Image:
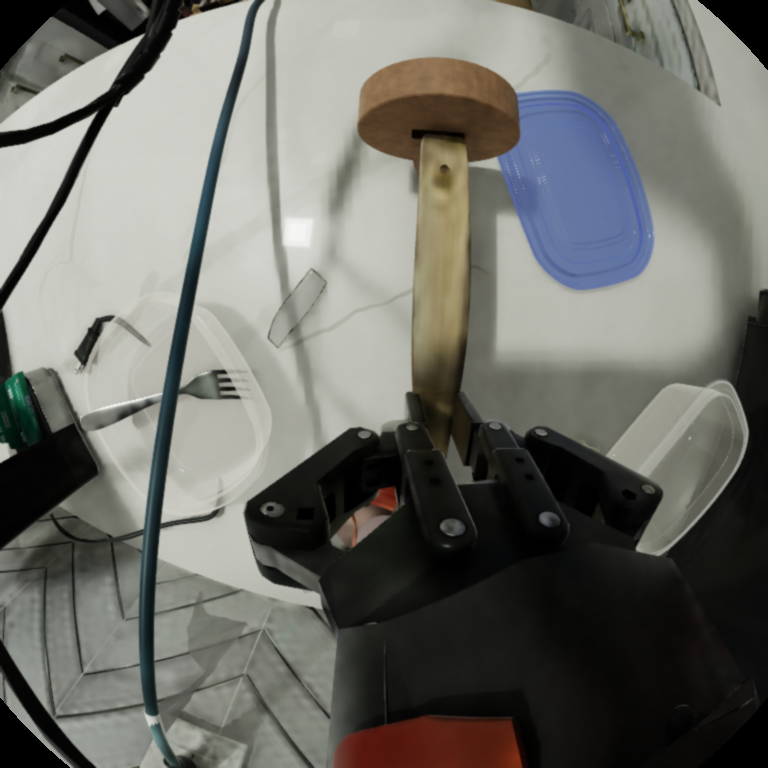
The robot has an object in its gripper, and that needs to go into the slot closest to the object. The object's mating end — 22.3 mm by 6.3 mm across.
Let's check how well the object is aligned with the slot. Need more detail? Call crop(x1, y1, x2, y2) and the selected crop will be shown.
crop(360, 80, 540, 260)
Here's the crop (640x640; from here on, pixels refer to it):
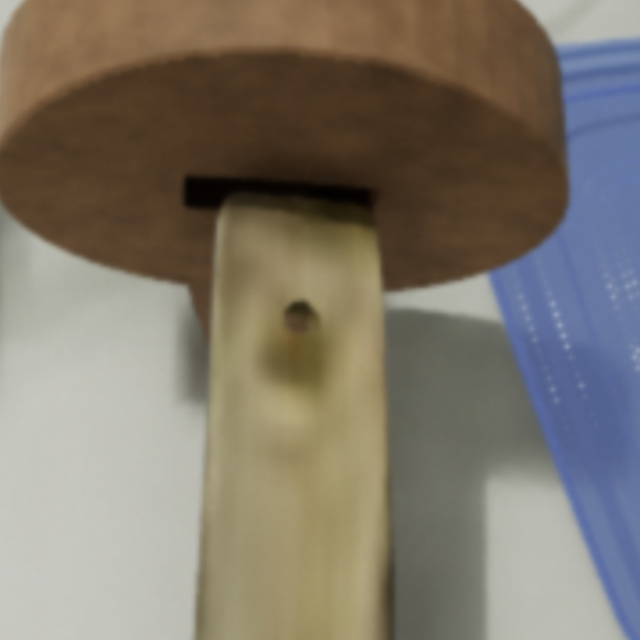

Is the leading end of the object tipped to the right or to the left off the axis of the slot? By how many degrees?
Right, 1°

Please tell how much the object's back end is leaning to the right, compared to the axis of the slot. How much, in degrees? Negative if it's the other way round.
-1

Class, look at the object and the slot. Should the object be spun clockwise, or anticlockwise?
anticlockwise

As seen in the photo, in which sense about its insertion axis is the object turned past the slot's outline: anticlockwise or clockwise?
clockwise
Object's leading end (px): [298, 204]
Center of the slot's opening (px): [279, 197]
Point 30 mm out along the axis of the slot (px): [277, 385]
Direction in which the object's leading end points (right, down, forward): [0.06, -0.97, -0.25]
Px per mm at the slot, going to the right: 7.2
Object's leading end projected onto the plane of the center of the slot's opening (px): [298, 191]
